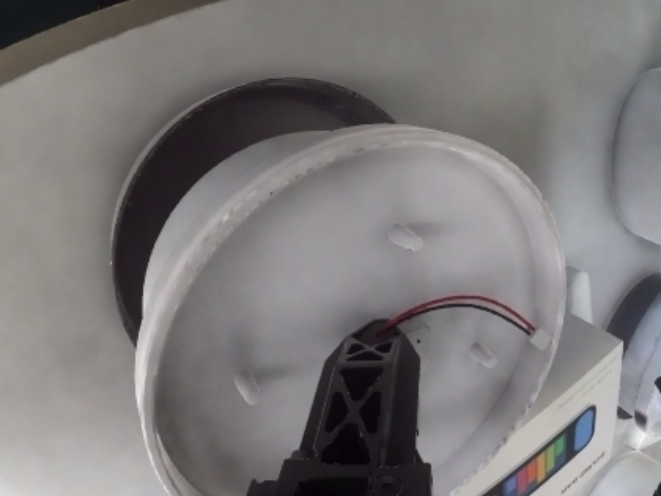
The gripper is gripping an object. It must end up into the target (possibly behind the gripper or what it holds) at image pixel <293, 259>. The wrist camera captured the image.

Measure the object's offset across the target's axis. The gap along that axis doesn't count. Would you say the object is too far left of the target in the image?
Yes
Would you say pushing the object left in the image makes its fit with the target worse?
Yes
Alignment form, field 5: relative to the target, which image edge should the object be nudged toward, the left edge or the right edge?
Right edge
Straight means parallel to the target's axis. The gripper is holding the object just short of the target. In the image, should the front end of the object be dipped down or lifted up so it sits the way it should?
down
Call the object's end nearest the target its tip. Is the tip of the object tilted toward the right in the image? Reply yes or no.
yes
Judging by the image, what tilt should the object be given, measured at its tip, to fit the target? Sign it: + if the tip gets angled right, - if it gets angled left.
-2°
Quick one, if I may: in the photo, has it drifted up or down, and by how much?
Down, 12 mm
